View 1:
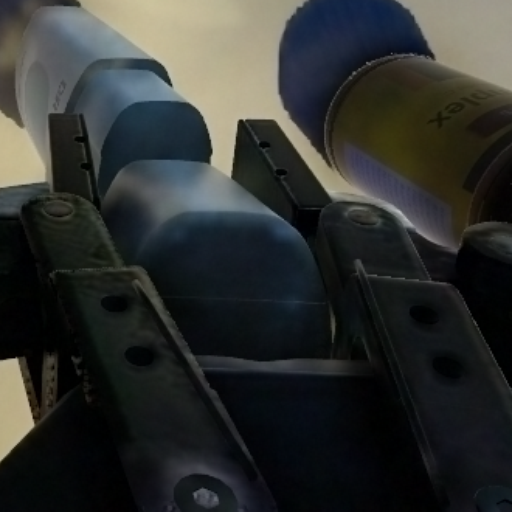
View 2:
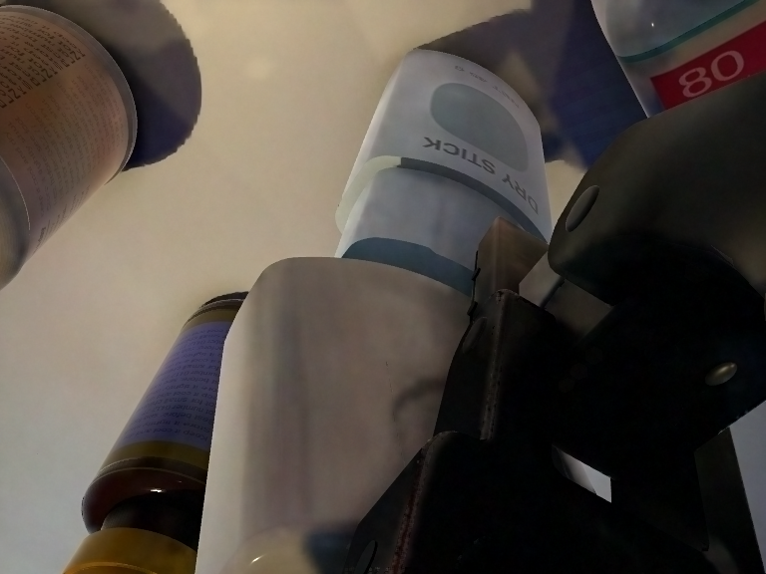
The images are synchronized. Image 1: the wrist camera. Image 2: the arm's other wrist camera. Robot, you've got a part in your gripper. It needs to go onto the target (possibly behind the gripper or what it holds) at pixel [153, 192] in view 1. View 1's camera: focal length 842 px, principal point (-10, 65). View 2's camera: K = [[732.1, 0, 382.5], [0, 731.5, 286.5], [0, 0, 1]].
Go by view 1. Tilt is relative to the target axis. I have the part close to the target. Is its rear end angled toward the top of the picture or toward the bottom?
Top
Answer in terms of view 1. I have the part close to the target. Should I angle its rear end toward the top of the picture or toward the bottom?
Bottom
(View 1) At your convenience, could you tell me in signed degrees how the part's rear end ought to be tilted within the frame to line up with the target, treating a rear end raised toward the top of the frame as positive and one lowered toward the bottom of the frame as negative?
-11°
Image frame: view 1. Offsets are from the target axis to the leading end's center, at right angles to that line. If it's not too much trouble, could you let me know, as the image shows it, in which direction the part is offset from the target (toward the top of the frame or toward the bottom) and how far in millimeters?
Toward the bottom of the frame, 9 mm
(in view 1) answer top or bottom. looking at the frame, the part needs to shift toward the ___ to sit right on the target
top
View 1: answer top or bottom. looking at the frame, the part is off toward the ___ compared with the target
bottom
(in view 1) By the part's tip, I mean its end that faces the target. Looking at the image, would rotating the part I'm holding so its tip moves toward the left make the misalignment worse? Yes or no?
No
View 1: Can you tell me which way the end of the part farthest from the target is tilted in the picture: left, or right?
Left
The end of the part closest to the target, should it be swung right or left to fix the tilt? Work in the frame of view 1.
It should be swung left.
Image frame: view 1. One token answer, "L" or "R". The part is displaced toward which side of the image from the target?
L
